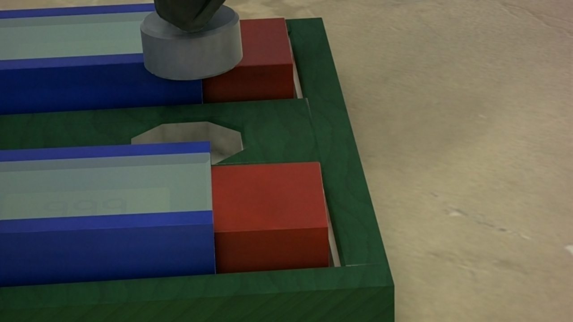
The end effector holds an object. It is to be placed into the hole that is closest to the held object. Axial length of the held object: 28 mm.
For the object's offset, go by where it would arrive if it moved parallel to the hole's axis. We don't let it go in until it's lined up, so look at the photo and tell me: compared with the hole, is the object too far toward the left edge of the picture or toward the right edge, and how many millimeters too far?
Toward the right edge, 2.9 mm

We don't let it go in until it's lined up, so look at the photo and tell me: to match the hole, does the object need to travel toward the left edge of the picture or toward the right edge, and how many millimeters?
Toward the left edge, 2.9 mm

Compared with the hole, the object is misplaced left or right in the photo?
Right

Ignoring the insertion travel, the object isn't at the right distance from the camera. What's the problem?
It's too far from the camera.

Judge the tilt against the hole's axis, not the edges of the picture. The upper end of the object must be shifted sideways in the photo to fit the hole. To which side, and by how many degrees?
Right, 3°

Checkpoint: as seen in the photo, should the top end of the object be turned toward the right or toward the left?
right
